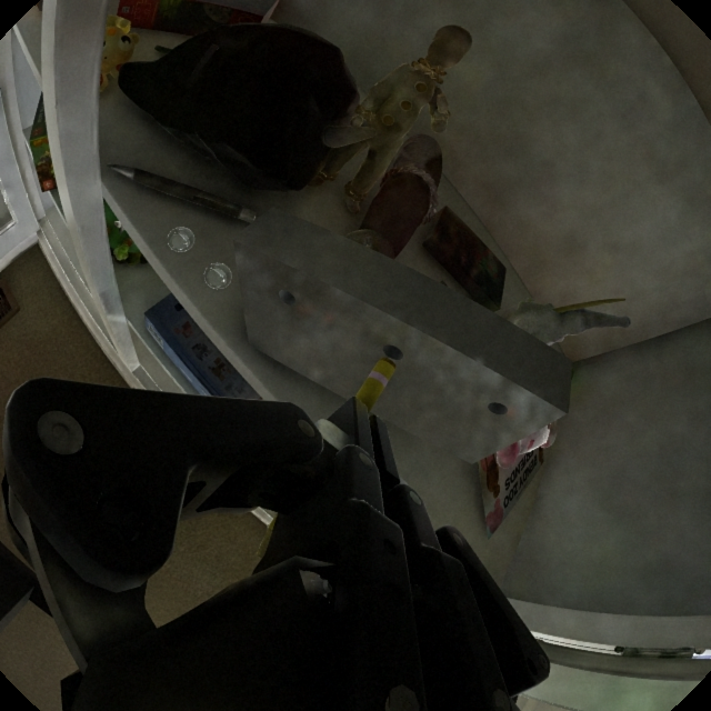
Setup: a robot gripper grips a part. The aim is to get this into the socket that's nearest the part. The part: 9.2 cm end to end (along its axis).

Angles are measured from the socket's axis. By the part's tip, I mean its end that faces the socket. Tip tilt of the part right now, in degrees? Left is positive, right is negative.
-4°

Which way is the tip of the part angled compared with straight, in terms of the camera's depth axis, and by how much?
Toward the camera, 4°

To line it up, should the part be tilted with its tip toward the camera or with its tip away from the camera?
Tilt it 4° with its tip away from the camera.
